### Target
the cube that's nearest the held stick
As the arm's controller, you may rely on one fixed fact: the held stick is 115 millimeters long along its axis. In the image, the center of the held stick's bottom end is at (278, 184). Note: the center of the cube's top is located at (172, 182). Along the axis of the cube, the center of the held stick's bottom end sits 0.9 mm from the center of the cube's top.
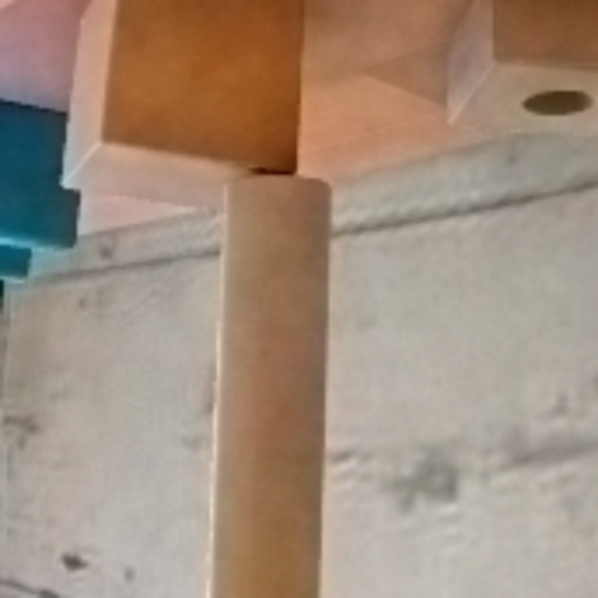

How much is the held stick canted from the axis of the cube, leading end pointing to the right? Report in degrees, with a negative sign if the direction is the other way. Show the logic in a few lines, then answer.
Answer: Leading end at (278, 184)
50 mm back along its center line: (269, 532)
If it were straight, that would be at (262, 534)
The difference has a component of 8.5 px to the right
At about 7.3 px/mm, that's 8.5 / 7.3 = 1.2 mm
Its tail end leans asin(1.2 / 50) = 1° that way, so its leading end points to the left
So: -1

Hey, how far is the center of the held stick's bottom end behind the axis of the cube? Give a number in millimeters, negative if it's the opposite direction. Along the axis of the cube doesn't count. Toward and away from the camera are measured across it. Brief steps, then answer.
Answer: Leading end at (278, 184), cube at (172, 182)
Gap along the axis ≈ 0.9 mm
Pushed straight on, it lands at (279, 178)
Its miss has a component of 10.8 px toward the viewer
Scale that way ≈ 1.77 px/mm
Offset = 10.8 / 1.77 = 6.1 mm
So: -6.1

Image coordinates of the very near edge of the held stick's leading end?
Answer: (282, 173)

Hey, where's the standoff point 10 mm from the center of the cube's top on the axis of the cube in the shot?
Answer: (167, 247)

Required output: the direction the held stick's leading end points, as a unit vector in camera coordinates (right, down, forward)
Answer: [0.02, -0.94, 0.34]
